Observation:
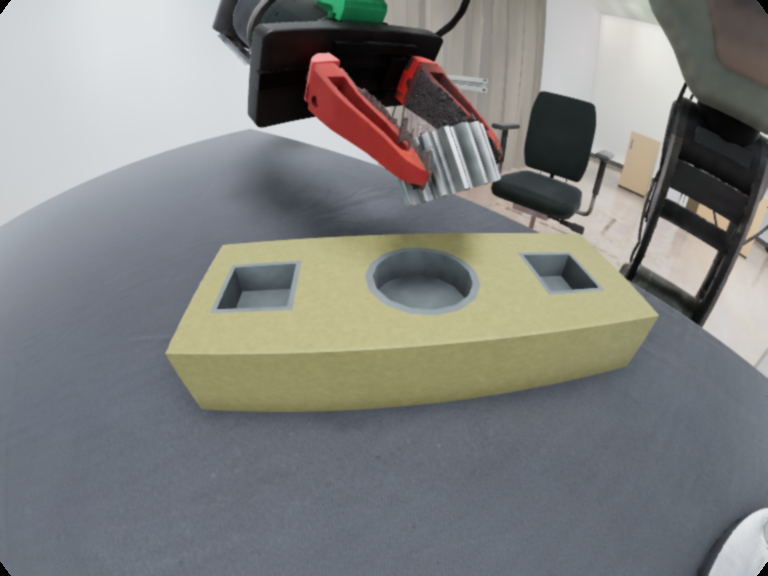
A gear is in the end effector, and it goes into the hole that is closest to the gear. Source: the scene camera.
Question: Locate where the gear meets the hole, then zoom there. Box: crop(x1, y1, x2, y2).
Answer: crop(270, 130, 580, 440)
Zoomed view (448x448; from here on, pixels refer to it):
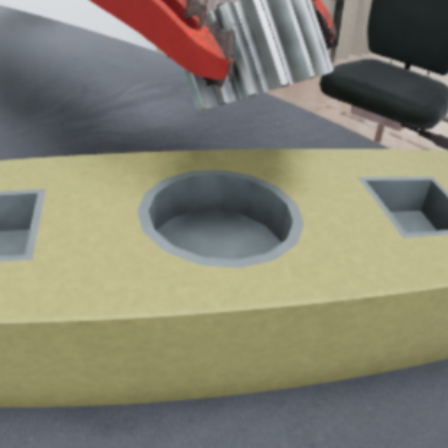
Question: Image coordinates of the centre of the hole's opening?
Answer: [221, 211]
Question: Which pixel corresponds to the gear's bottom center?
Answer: [265, 90]
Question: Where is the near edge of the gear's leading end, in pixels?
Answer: [257, 94]
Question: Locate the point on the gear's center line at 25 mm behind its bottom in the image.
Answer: [239, 11]
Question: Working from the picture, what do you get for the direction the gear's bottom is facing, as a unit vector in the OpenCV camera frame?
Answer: [0.32, 0.92, 0.24]
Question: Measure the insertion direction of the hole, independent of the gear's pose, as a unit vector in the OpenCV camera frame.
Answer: [-0.01, 0.80, 0.61]
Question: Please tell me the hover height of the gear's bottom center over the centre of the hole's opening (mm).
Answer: 36.4 mm
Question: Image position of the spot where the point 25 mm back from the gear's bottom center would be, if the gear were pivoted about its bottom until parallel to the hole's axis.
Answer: [273, 8]
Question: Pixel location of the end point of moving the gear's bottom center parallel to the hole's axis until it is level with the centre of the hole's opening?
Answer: [252, 193]
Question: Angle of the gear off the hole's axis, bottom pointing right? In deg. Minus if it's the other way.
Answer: 23.2
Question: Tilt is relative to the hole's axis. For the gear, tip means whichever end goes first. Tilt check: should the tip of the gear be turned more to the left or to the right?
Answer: left
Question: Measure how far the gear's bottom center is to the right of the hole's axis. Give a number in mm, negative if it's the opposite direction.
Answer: 9.4
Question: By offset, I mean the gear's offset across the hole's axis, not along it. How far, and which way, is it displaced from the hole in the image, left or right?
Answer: 9.4 mm right
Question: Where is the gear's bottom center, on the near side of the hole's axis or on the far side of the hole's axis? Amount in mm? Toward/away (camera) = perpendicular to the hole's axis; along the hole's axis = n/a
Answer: Far side, 13.2 mm
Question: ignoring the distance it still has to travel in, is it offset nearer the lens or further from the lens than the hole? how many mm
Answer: further from the lens, 13.2 mm
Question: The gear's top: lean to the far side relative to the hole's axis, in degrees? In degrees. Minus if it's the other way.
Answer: 18.8
